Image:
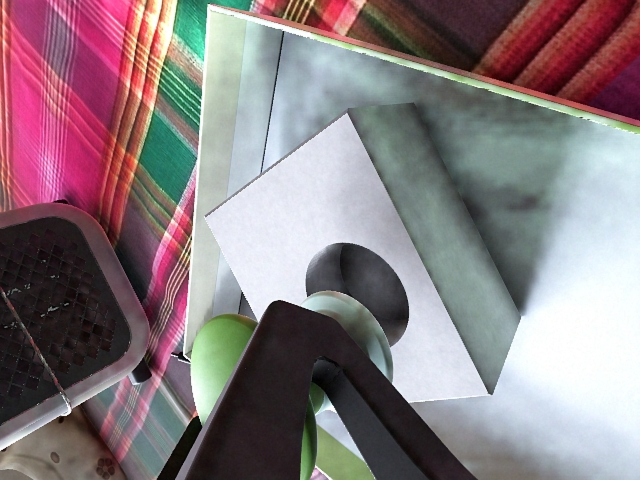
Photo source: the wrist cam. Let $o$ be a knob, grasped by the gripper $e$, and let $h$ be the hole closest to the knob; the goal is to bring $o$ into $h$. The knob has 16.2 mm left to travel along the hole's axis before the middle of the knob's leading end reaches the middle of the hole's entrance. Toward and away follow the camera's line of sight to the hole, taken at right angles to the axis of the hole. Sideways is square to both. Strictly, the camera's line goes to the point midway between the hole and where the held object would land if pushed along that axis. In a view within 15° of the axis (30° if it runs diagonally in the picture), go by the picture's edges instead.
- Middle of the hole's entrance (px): [353, 298]
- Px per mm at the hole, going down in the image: 3.6
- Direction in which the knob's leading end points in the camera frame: [0.65, -0.13, 0.75]
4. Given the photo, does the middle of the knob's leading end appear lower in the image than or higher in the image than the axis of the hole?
Lower
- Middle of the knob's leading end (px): [339, 351]
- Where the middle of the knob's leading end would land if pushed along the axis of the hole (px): [370, 321]
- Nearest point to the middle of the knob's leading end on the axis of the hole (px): [320, 325]
